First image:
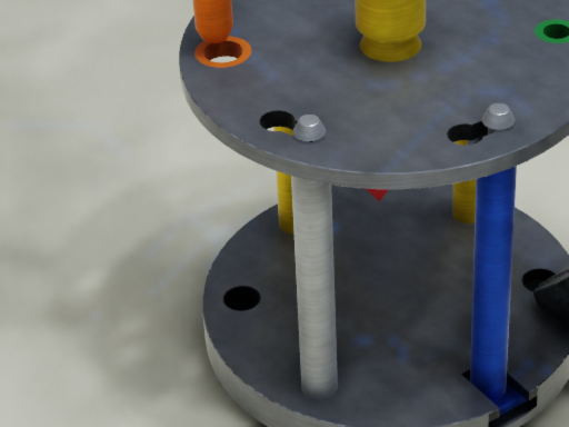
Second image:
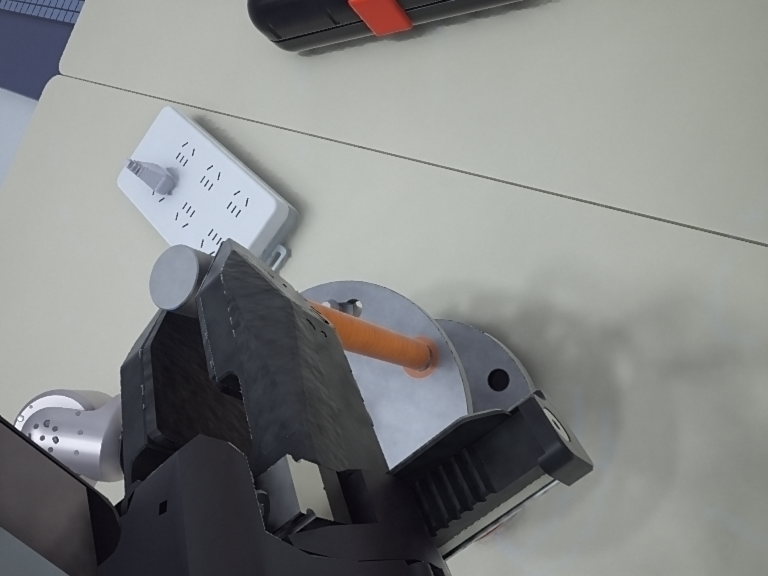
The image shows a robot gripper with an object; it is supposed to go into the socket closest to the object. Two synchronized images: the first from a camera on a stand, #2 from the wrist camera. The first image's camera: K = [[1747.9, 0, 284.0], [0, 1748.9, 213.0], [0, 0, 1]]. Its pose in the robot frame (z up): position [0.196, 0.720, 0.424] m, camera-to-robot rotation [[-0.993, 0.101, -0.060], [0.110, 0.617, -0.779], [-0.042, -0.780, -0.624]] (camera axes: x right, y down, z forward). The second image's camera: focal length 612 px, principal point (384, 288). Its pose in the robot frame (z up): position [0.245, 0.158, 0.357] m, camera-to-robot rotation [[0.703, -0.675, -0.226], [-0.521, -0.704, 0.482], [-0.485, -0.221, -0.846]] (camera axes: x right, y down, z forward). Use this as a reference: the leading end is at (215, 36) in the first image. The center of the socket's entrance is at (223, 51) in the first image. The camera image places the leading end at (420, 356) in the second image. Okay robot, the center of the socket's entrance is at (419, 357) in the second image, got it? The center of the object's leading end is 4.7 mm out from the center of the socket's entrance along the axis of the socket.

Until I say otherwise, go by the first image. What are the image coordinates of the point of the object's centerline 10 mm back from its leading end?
(212, 9)
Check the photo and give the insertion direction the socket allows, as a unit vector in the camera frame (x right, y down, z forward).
[0.04, 0.78, 0.62]
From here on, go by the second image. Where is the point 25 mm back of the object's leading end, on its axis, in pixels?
(392, 347)
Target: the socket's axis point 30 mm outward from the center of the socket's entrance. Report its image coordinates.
(385, 347)
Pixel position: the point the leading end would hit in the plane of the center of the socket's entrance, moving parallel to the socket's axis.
(425, 357)
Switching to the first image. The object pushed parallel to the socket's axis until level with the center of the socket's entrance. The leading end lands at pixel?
(216, 48)
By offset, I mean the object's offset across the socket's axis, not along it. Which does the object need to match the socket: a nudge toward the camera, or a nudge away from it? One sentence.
It needs a nudge toward the camera.
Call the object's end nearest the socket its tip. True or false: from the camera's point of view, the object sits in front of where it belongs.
False
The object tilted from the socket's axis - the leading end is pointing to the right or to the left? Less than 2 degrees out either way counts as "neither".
neither
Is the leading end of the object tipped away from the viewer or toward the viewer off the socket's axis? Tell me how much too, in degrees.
0 degrees
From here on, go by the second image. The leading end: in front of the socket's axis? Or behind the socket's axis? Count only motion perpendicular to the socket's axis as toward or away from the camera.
In front
